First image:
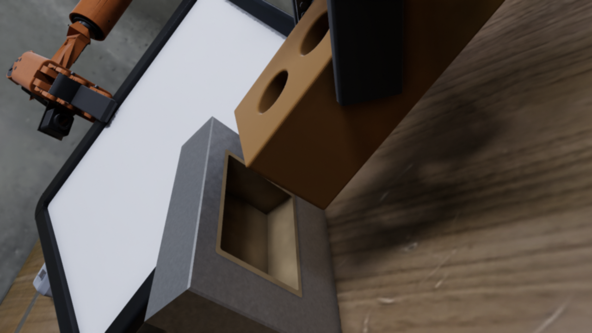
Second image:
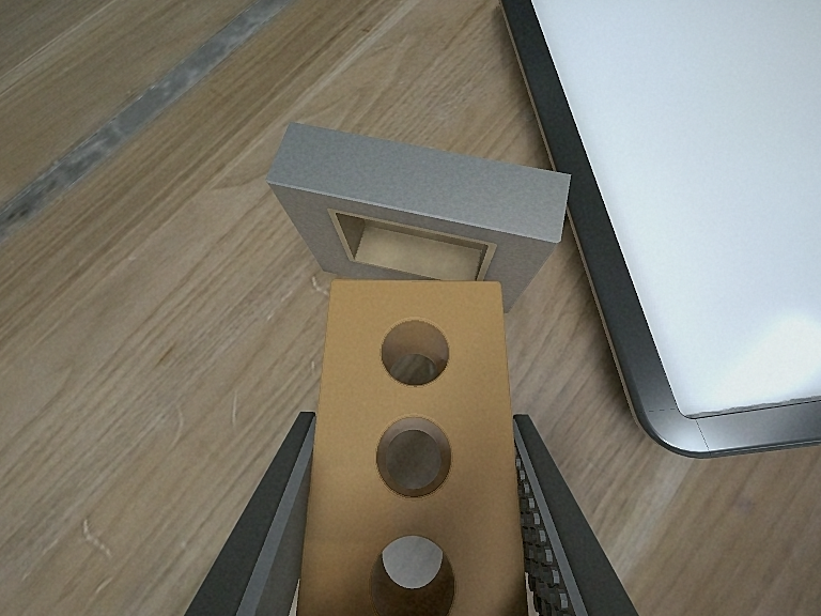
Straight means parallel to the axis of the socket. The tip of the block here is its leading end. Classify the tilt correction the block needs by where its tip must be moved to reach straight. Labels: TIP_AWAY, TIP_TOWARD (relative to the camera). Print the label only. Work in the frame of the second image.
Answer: TIP_TOWARD

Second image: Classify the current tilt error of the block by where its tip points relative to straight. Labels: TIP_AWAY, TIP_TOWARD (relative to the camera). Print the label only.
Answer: TIP_AWAY

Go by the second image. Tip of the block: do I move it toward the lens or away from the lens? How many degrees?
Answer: Toward the lens, 7°

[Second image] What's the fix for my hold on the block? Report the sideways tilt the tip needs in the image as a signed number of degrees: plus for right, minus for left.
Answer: 13°

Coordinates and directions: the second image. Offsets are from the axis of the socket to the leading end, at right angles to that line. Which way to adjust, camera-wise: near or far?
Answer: Far.

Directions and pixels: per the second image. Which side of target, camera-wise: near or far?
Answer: Near.

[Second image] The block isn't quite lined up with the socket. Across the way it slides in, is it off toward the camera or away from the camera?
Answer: toward

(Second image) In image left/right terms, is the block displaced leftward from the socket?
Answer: No

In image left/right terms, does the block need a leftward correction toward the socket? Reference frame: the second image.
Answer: Yes

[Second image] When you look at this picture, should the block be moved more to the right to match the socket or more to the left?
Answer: left
